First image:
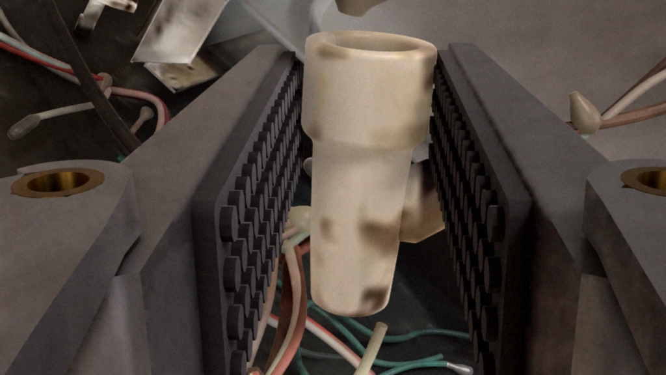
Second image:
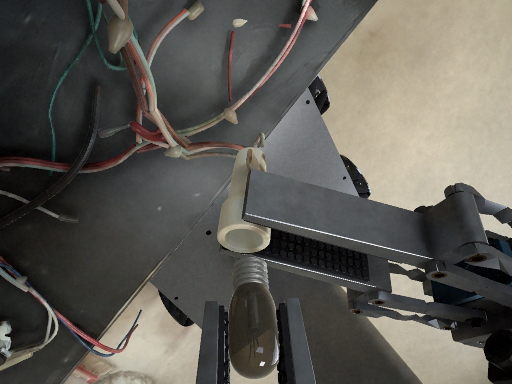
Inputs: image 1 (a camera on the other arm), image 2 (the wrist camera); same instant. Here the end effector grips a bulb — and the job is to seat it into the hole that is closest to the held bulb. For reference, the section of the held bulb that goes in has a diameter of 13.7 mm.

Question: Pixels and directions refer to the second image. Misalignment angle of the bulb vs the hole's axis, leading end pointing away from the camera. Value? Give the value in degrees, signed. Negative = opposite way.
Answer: 8
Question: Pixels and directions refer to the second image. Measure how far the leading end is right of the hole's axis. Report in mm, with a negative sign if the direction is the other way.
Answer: 3.0
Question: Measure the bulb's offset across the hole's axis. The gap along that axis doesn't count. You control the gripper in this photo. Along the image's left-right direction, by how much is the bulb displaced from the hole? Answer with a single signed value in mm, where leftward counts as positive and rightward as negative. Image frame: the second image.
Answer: -3.0 mm
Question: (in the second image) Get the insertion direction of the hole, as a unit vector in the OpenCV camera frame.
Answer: [0.06, -0.77, 0.64]
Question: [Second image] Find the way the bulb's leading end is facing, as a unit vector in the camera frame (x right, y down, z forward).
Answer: [-0.06, -0.68, 0.73]
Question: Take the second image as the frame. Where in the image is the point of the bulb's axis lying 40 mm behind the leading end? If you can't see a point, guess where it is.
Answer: (254, 358)
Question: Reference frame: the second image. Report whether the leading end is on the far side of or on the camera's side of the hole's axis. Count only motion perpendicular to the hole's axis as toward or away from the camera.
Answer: Far side
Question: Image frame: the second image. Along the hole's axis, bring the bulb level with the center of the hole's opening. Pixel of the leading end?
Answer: (250, 246)
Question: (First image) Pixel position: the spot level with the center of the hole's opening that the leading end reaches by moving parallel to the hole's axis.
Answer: (348, 44)
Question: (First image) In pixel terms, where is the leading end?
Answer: (350, 14)
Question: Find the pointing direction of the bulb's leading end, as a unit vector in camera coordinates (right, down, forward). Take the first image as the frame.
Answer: [-0.22, 0.89, 0.41]
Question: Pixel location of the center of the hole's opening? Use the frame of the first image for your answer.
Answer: (371, 41)
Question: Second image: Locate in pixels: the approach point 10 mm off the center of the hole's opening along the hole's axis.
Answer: (241, 262)
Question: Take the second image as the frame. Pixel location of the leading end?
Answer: (249, 256)
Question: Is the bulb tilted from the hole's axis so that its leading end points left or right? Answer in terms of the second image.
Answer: Left
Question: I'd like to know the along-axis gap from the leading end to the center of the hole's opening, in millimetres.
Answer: 4.6 mm
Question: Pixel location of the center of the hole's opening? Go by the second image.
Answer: (243, 240)
